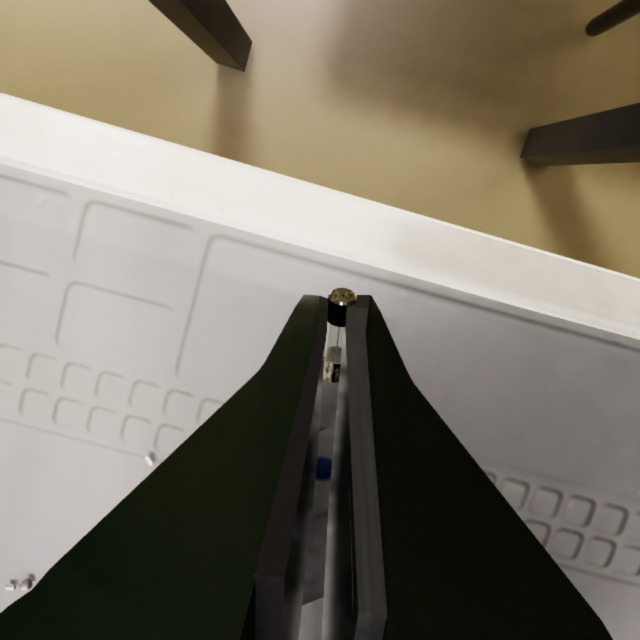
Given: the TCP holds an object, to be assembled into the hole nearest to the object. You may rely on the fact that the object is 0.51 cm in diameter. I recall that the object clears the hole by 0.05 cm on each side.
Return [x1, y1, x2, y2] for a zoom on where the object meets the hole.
[190, 260, 460, 530]
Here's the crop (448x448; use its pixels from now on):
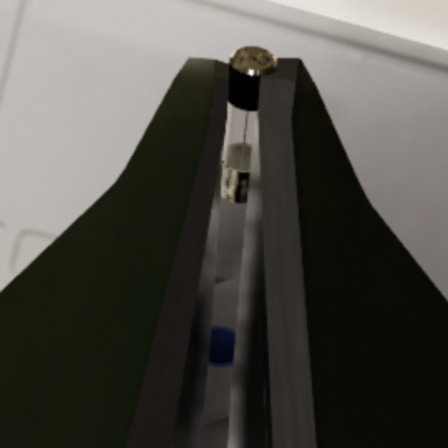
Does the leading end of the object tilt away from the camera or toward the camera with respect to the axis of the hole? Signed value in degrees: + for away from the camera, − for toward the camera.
4.9
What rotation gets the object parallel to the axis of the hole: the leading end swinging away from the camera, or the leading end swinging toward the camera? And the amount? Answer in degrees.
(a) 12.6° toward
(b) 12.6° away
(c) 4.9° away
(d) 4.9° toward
d
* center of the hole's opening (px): x=218, y=346
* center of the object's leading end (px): x=238, y=190
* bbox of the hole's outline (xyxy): [195, 329, 241, 363]
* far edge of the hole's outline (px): x=220, y=329
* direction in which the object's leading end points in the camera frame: [-0.07, 0.78, 0.62]
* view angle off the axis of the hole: 43.5°
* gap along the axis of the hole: 26.2 mm
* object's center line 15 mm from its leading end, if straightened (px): x=250, y=84
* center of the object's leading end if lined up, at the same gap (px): x=236, y=190
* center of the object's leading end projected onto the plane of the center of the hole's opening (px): x=221, y=346
